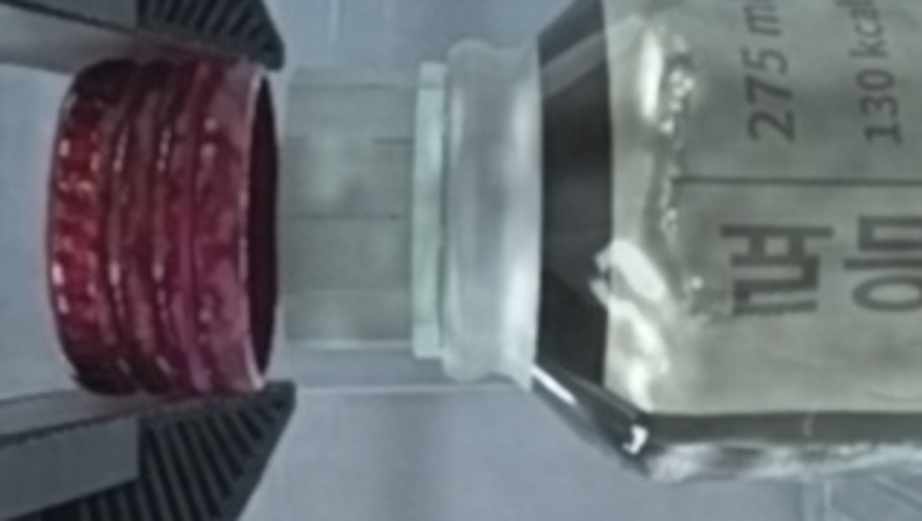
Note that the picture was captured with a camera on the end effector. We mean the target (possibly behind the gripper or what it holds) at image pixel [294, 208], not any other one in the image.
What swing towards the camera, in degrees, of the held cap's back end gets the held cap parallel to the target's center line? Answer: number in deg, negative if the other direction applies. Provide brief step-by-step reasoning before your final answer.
Leading end at (266, 225)
10 mm back along its center line: (172, 226)
If it were straight, that would be at (173, 225)
The difference has a component of 0.4 px closer to the camera
At about 1.71 px/mm, that's 0.4 / 1.71 = 0.2 mm
Its back end leans asin(0.2 / 10) = 1° that way, so its leading end points farther from the camera
Answer: -1

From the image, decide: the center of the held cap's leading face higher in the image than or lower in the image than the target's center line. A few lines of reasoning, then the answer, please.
Leading end at (266, 225), target at (294, 208)
Gap along the axis ≈ 2.6 mm
Pushed straight on, it lands at (291, 225)
Its miss has a component of 16.9 px down in the image
Scale that way ≈ 8.59 px/mm
Offset = 16.9 / 8.59 = 2.0 mm
Answer: lower

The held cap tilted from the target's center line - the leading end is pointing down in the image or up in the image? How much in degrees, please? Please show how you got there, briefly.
Leading end at (266, 225)
10 mm back along its center line: (172, 226)
If it were straight, that would be at (173, 225)
The difference has a component of 1.3 px down in the image
At about 8.84 px/mm, that's 1.3 / 8.84 = 0.1 mm
Its back end leans asin(0.1 / 10) = 1° that way, so its leading end points up in the image
Answer: 1 degree up

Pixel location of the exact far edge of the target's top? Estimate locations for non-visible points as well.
(309, 209)

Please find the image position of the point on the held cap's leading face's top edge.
(267, 59)

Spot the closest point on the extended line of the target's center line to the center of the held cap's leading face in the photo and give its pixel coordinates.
(271, 208)
